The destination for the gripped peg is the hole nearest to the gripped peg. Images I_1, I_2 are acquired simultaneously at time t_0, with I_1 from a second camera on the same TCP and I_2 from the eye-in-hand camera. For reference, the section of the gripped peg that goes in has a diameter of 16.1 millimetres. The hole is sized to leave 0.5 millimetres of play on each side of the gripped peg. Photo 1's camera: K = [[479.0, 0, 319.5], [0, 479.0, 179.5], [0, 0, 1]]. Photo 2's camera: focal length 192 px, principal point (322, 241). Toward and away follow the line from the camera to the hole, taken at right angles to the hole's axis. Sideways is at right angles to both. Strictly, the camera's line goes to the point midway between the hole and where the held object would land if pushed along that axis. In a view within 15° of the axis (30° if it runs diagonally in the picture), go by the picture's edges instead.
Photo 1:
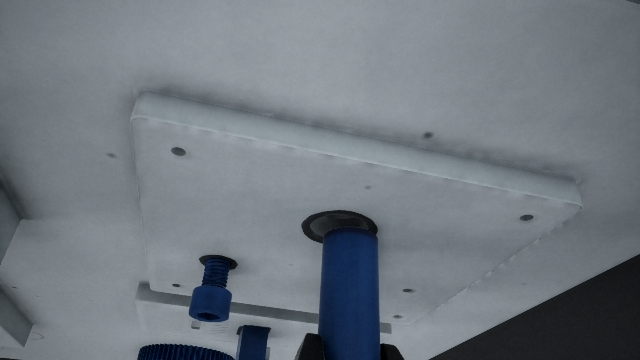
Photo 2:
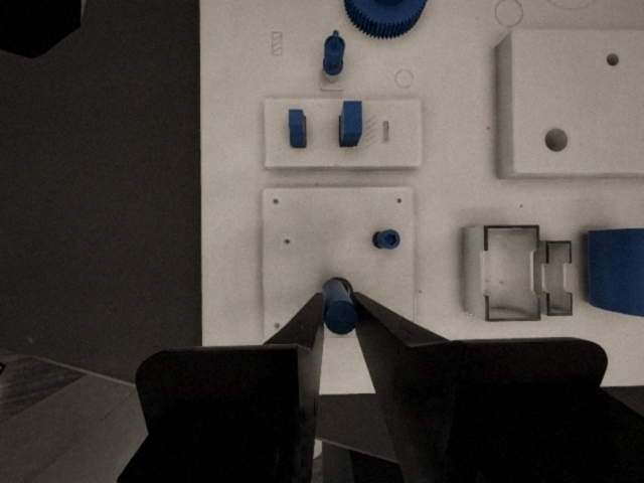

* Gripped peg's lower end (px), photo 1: (350, 238)
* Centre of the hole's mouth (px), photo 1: (339, 229)
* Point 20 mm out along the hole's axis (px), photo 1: (336, 296)
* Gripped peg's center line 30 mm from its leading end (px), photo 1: (348, 343)
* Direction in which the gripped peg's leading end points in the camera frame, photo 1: [0.05, -0.83, 0.56]
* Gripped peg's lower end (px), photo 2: (332, 289)
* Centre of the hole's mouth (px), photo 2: (338, 292)
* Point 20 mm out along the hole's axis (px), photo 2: (341, 300)
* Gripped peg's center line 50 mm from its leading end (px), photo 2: (341, 317)
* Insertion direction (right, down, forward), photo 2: [-0.02, 0.01, 1.00]
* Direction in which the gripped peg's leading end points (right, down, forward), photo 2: [-0.02, 0.00, 1.00]
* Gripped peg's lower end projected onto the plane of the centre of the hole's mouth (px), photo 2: (332, 289)
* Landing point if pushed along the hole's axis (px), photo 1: (350, 234)
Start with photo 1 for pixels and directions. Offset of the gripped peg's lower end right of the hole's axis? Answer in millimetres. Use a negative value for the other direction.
3
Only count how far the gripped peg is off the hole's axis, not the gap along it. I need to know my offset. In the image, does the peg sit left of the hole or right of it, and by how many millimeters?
Right of it, 3 mm
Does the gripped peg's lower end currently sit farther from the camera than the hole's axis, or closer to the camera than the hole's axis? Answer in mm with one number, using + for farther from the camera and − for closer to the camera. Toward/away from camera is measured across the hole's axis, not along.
3
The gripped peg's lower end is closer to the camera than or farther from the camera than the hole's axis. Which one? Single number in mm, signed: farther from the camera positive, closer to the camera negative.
3
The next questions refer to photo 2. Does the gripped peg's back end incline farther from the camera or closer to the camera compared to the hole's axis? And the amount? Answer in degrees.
0°
